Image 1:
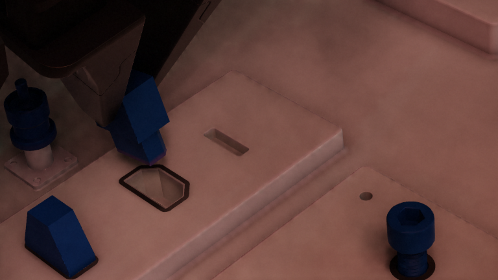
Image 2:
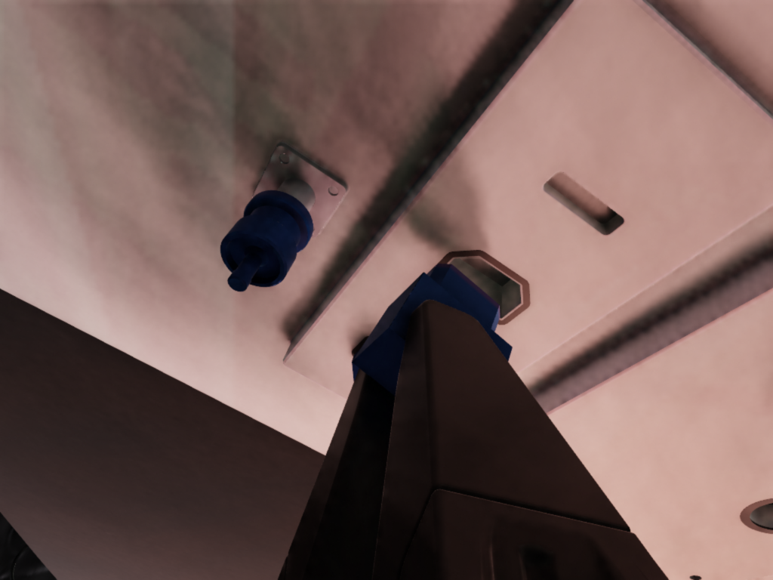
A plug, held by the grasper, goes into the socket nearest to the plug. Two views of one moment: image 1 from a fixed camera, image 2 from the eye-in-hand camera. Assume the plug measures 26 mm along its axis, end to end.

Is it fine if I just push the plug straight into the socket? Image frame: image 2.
Not yet. Tilt the plug's back end 11° to the right and 4° away from the viewer, pivoting on its leading end. Shift the plug 4 mm to the right and 4 mm away from the viewer. Then push it straight in.

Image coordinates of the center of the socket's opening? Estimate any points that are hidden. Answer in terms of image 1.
x=157, y=185

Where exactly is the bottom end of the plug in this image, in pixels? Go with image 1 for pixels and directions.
x=143, y=151

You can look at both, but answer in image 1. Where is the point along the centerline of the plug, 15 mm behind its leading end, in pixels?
x=127, y=110

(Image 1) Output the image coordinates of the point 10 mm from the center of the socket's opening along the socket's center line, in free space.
x=153, y=159

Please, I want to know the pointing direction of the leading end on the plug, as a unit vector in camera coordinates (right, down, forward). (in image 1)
[0.27, 0.80, 0.53]

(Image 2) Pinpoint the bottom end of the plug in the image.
x=463, y=295

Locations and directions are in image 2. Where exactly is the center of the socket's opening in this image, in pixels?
x=483, y=285

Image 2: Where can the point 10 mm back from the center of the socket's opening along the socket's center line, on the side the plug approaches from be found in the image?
x=481, y=316

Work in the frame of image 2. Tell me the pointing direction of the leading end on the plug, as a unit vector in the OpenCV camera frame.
[0.39, -0.55, 0.74]

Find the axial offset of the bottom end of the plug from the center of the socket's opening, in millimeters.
9 mm

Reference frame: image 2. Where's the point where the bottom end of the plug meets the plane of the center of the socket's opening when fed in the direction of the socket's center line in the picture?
x=466, y=267

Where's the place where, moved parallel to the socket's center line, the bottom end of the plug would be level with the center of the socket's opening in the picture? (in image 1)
x=148, y=174

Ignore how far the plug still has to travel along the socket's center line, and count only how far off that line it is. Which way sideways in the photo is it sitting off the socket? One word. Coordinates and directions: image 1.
left

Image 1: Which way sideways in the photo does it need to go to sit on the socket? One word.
right
